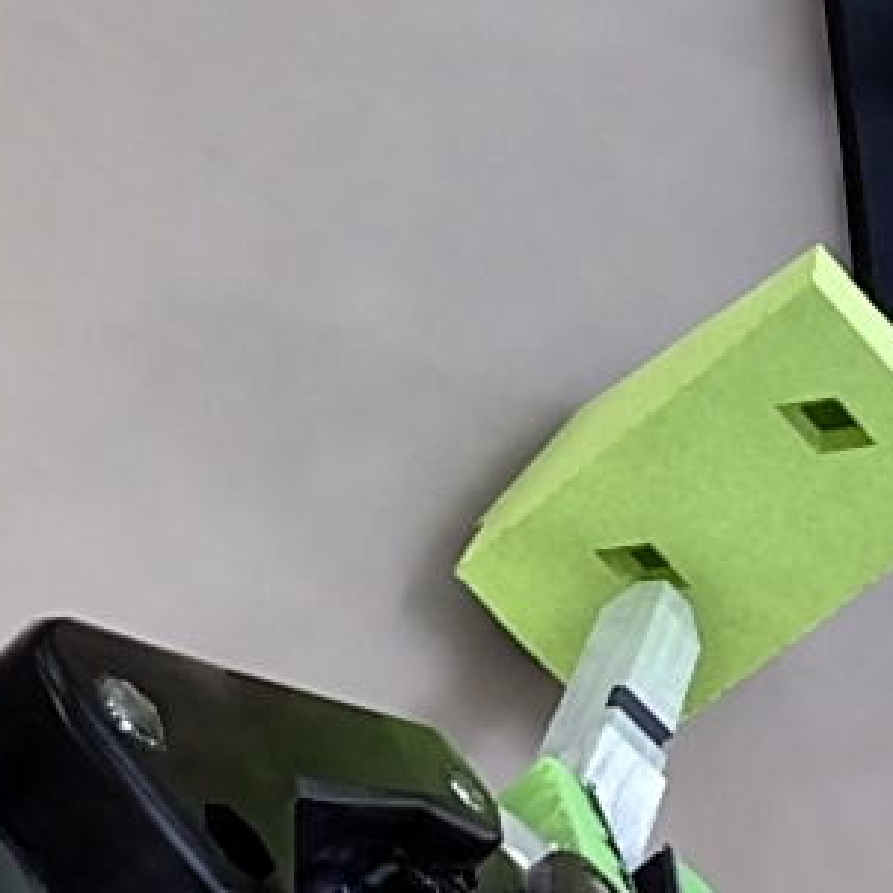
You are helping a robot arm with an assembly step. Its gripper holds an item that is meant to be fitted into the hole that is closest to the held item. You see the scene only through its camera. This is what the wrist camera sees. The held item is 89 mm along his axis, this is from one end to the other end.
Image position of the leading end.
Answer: (664, 594)

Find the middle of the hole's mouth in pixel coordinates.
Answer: (643, 569)

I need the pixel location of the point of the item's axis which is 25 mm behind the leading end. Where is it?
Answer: (636, 668)

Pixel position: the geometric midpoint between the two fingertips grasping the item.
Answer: (574, 870)

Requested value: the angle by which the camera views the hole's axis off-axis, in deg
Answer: 26.0

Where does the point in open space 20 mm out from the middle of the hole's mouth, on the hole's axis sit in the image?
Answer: (624, 621)

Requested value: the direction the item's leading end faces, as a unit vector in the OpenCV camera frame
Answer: [0.19, -0.22, 0.96]

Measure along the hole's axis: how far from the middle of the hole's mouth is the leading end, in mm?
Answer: 5.7 mm

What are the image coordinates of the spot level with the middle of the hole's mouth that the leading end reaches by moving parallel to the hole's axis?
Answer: (668, 580)

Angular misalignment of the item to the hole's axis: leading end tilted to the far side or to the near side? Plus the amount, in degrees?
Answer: 2.7 deg to the near side

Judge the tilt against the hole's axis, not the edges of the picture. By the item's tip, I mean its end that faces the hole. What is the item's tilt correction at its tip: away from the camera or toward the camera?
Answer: The tip needs 2.7° away from the camera.

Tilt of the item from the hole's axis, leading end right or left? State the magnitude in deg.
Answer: 1.4 deg right

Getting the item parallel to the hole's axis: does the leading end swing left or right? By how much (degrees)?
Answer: 1.4 deg left
